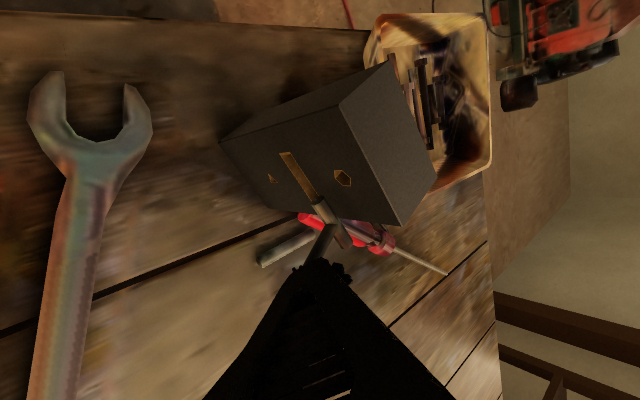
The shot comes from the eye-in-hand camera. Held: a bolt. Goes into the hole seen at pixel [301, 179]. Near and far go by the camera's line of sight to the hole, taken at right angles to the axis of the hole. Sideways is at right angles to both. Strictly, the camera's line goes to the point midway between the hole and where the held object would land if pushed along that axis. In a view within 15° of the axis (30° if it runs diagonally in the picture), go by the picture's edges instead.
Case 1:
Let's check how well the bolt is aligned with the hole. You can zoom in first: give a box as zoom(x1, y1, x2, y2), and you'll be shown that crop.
zoom(230, 80, 470, 320)
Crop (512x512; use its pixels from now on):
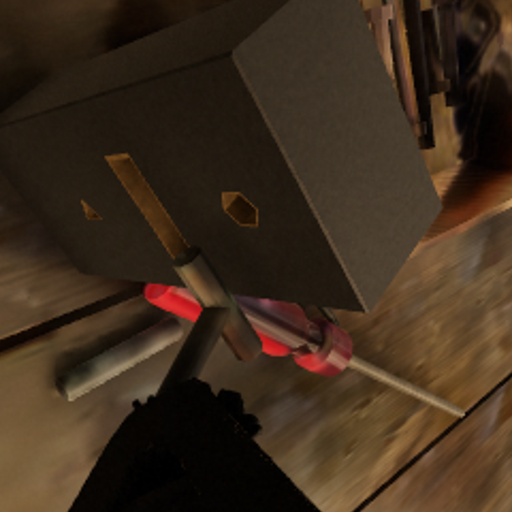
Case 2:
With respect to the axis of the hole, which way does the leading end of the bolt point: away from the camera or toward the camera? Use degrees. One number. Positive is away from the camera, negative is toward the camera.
15
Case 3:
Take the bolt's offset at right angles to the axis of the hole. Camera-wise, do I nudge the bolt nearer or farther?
farther
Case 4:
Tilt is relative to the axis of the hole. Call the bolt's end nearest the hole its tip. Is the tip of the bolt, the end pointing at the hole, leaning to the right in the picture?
No
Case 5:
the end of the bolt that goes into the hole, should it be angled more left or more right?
right
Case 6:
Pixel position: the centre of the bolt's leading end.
(225, 294)
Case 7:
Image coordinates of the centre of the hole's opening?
(153, 211)
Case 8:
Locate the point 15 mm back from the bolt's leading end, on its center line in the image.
(198, 346)
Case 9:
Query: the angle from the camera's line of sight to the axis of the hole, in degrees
63
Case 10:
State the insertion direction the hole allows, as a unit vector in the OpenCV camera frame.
[0.61, -0.66, 0.44]
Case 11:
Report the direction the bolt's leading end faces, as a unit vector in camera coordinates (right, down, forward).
[0.40, -0.65, 0.65]
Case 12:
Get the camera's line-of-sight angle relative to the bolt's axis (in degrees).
51
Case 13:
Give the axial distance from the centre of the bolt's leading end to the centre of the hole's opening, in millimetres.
9.4
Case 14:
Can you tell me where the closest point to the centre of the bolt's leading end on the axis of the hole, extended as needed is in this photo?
(127, 236)
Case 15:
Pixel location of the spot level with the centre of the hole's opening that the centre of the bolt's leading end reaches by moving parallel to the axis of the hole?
(250, 265)
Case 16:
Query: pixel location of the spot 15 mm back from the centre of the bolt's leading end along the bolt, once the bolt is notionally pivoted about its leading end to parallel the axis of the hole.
(182, 345)
